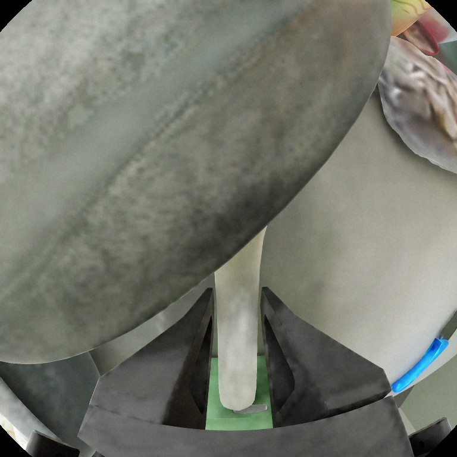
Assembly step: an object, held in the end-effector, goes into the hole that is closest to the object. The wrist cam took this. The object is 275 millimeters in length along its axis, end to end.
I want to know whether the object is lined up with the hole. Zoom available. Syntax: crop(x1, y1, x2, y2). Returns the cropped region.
crop(180, 320, 290, 430)
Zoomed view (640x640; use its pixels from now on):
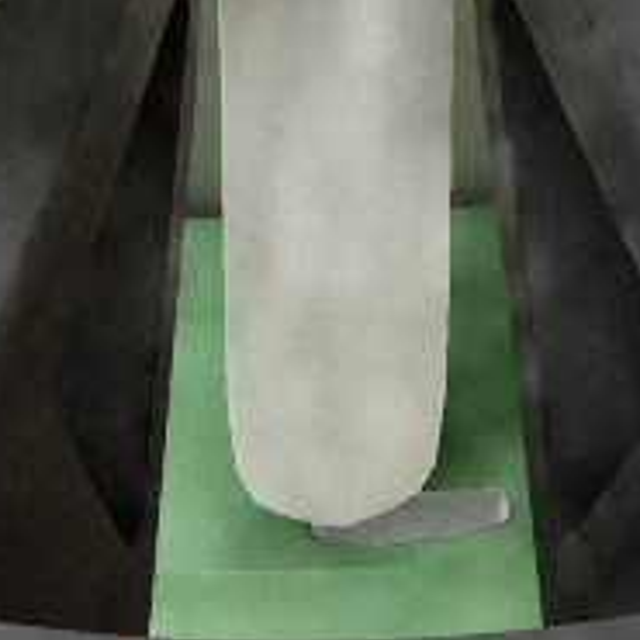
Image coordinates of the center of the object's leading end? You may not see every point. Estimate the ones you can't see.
[336, 503]
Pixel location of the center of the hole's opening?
[410, 516]
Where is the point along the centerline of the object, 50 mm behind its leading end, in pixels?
[337, 276]
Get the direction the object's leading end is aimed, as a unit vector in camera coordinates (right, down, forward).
[0.02, 0.99, 0.15]
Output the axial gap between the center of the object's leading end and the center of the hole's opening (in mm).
3.4 mm
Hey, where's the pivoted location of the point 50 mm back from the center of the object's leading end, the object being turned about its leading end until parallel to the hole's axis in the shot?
[334, 280]
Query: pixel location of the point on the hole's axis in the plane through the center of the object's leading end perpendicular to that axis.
[411, 505]
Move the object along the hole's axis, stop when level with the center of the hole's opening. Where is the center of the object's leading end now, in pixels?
[336, 515]
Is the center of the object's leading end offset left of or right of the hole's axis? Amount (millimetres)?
left, 10.1 mm
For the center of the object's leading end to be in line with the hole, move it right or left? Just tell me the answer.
right
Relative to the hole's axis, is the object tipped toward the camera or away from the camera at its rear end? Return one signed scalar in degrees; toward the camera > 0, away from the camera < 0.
-1
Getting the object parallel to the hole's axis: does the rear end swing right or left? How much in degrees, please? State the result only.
0°
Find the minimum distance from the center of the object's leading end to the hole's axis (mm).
10.1 mm
